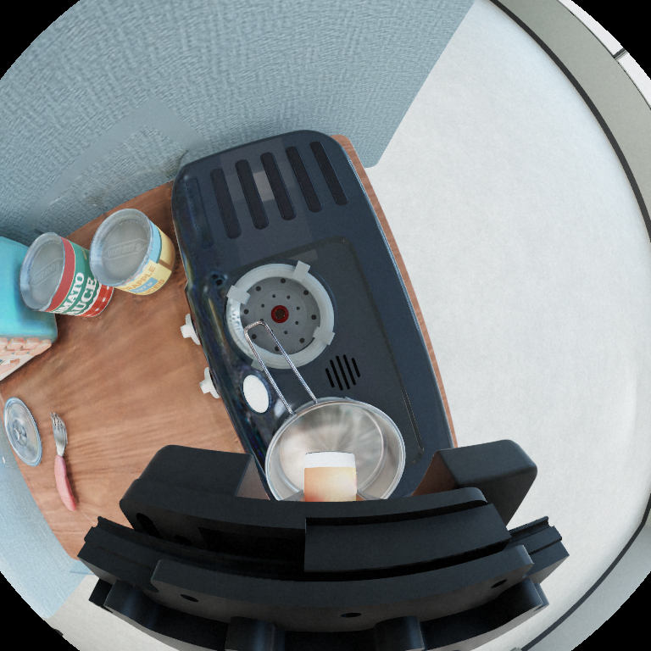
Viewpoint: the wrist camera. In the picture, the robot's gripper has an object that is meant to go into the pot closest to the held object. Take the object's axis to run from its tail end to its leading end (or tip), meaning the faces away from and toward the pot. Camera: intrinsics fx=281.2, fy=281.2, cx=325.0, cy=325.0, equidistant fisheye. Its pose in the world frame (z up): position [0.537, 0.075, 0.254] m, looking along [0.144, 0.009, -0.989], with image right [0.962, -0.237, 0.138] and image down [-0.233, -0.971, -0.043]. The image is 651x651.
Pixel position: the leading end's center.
[328, 488]
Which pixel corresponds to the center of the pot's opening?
[338, 468]
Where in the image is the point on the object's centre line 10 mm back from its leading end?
[329, 499]
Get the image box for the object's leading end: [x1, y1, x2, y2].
[304, 449, 354, 518]
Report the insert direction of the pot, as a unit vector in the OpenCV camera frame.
[-0.14, 0.04, 0.99]
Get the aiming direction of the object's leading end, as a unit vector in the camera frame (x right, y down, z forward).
[-0.02, -0.16, 0.99]
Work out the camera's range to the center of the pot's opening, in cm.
19.9 cm
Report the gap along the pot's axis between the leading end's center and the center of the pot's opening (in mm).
24.3
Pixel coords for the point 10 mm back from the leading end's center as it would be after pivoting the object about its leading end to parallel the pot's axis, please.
[331, 496]
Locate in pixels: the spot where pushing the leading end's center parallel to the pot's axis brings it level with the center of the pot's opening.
[323, 470]
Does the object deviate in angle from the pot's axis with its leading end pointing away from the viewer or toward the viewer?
toward
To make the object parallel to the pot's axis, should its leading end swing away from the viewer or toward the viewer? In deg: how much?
9 degrees away
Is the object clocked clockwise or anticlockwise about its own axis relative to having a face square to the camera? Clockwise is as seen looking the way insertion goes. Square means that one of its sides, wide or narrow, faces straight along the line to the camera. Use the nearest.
clockwise
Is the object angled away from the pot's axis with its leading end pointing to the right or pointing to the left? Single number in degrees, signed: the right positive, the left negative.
+10
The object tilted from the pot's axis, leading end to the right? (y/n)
yes
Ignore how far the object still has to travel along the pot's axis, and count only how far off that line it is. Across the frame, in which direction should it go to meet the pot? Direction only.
right
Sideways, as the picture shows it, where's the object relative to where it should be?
Too far left
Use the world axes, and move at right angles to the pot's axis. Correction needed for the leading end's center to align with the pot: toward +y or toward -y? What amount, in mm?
1.8 mm -y
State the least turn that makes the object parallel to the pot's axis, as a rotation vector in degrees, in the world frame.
[-10, 9, 0]
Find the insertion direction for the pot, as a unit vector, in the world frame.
[0.00, 0.00, -1.00]
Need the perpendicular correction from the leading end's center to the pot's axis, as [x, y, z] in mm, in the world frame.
[10.3, -1.8, 0.0]
